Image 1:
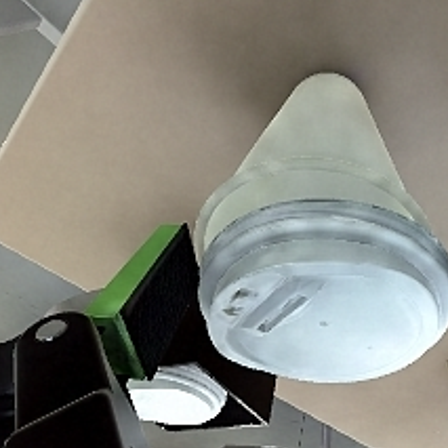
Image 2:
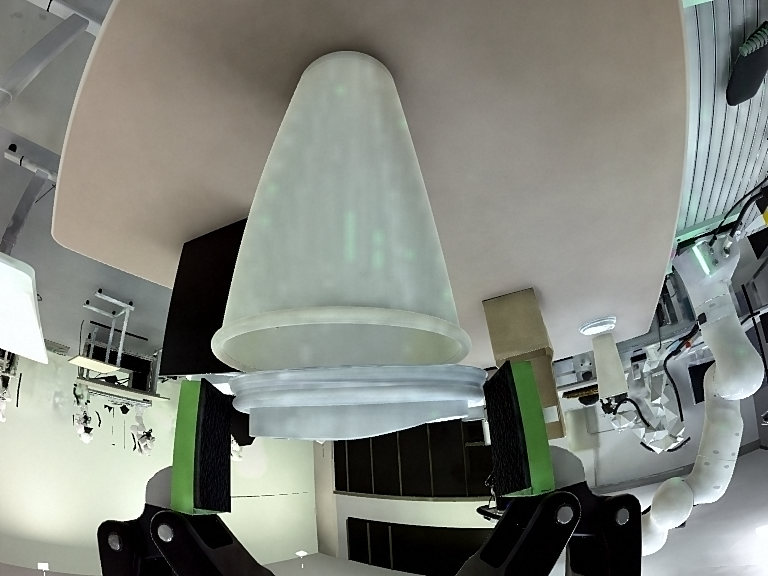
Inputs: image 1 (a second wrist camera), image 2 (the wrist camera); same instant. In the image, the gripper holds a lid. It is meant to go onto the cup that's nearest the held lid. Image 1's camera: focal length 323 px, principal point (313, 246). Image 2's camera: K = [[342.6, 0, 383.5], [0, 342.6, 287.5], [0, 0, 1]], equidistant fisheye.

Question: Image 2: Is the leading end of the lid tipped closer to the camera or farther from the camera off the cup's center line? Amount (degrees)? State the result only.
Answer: Closer, 1 deg
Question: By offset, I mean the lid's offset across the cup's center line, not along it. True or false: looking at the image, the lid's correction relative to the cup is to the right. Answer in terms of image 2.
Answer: False
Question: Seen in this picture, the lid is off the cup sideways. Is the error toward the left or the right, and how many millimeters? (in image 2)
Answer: Toward the right, 5.5 mm
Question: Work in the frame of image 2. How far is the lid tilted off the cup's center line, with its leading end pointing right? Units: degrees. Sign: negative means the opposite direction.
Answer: -1
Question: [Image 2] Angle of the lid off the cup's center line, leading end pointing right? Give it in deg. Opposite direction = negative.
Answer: -1
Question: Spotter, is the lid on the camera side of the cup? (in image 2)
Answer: No
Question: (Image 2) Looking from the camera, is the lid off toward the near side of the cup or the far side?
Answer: Far side
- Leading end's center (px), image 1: (324, 300)
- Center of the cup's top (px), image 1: (312, 270)
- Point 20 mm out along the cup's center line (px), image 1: (308, 314)
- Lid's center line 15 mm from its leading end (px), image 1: (323, 336)
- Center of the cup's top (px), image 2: (342, 364)
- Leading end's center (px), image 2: (358, 389)
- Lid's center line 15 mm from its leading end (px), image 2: (360, 429)
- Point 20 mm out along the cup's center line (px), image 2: (343, 421)
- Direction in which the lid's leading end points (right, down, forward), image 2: [-0.06, -0.91, 0.41]
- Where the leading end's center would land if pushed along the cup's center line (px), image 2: (357, 368)
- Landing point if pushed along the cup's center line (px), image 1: (325, 285)
